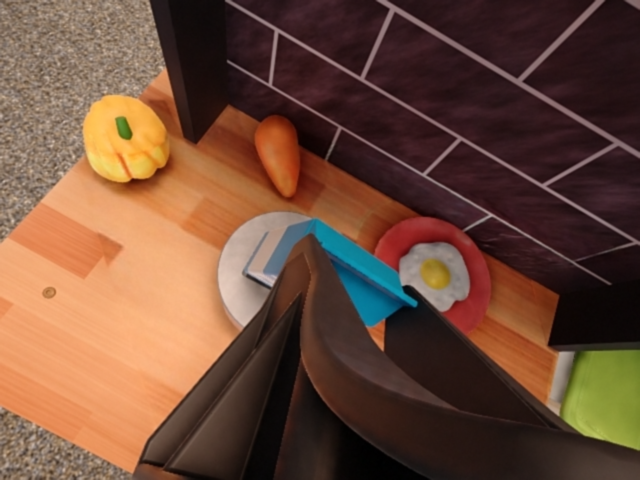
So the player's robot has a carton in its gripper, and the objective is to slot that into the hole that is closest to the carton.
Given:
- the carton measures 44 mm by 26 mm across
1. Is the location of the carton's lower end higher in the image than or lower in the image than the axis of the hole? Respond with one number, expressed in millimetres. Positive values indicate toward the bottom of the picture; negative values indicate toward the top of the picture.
0
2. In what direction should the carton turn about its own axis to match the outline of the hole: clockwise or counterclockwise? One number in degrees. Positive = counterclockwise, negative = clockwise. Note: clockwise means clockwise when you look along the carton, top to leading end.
-1
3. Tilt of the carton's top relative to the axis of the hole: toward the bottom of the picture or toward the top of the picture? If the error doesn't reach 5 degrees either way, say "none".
down
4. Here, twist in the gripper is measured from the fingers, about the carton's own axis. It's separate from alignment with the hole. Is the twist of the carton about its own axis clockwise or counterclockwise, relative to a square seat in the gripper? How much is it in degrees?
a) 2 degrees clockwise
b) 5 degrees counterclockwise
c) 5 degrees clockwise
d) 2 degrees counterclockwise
c
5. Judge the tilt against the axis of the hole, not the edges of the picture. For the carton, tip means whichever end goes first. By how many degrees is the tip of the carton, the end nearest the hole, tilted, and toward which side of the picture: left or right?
11° to the left
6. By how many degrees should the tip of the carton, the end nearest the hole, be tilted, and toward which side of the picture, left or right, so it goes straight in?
11° to the right
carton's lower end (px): (286, 269)
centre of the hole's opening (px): (285, 272)
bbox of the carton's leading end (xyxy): [242, 230, 327, 307]
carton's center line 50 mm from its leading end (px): (321, 272)
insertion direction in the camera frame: [-0.21, 0.30, 0.93]
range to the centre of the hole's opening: 22.0 cm
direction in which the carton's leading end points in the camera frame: [-0.39, 0.05, 0.92]
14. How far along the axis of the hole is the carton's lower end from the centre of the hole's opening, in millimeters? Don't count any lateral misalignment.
Hard to tell when looking along the axis: probably 0 to 22 mm. A look from the side would help.
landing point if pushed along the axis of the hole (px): (285, 272)
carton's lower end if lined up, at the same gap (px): (287, 269)
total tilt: 18 degrees
